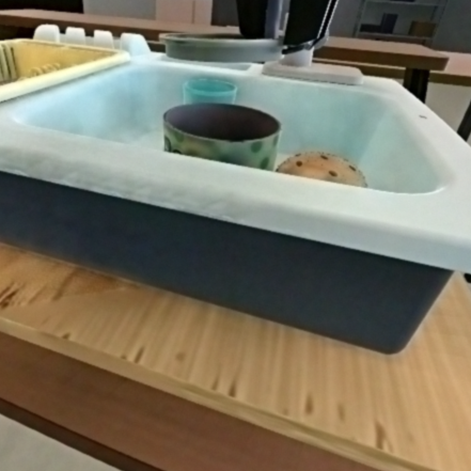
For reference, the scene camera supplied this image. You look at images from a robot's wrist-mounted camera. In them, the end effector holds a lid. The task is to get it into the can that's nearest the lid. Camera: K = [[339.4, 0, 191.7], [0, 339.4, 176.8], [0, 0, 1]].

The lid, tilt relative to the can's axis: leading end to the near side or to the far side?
Near side
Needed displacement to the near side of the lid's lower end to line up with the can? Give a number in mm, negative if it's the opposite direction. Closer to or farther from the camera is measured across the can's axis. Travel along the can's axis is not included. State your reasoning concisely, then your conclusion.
Leading end at (224, 55), can at (222, 119)
Gap along the axis ≈ 31.4 mm
Pushed straight in, it lands at (218, 116)
Its miss has a component of 2.9 px to the far side
Scale that way ≈ 0.59 px/mm
Offset = 2.9 / 0.59 = 4.9 mm
So: 4.9
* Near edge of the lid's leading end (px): (222, 62)
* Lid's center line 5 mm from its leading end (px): (224, 45)
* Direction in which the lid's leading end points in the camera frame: [-0.01, 0.90, 0.43]
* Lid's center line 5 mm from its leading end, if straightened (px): (225, 45)
